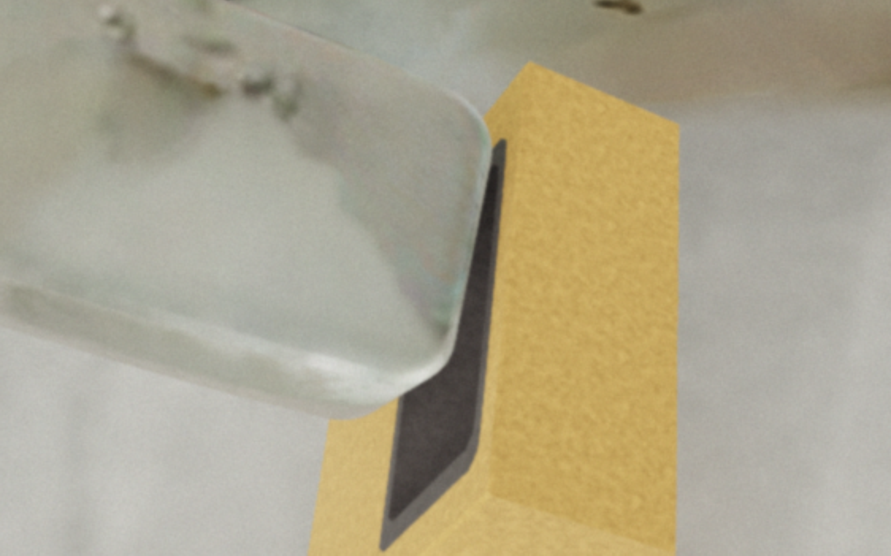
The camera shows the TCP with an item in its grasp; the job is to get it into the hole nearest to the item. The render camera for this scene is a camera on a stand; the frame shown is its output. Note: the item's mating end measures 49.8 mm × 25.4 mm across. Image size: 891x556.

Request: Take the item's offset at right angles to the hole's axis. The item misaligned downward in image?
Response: No
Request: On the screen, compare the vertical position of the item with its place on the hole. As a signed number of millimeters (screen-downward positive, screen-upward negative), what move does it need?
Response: +9.5 mm
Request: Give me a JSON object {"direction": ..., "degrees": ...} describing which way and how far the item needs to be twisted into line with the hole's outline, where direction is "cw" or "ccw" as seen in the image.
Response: {"direction": "ccw", "degrees": 14}
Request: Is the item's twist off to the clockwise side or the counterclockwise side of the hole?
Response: clockwise
